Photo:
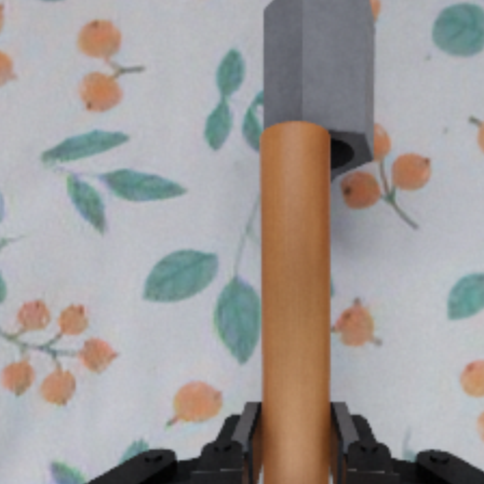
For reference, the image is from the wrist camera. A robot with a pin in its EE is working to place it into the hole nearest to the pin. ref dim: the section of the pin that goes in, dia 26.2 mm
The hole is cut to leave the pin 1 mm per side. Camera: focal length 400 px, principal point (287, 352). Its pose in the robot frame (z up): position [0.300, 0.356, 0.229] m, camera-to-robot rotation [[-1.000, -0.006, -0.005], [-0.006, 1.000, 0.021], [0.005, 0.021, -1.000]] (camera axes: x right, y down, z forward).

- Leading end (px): (294, 136)
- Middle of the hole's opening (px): (319, 156)
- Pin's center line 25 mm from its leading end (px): (295, 208)
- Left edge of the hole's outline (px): (284, 156)
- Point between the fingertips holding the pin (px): (295, 431)
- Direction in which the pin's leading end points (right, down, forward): [-0.01, -0.99, -0.11]
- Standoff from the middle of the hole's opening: 1.7 mm
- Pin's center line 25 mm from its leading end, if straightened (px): (294, 207)
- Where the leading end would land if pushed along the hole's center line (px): (294, 131)
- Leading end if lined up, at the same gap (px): (319, 160)
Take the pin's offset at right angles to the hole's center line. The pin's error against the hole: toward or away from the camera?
Toward
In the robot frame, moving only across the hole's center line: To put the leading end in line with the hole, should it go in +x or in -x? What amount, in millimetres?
10.4 mm -x
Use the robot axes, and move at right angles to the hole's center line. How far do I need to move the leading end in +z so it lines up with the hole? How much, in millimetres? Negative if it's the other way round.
-18.2
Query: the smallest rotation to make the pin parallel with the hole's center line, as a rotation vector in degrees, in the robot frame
[5, 0, -1]
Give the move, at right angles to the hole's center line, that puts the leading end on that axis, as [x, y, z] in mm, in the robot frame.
[-10.4, 0.0, -18.2]
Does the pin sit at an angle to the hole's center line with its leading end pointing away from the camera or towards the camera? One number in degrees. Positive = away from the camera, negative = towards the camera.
-5.2
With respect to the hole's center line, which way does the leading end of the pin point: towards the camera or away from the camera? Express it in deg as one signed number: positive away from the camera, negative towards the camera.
-5.2
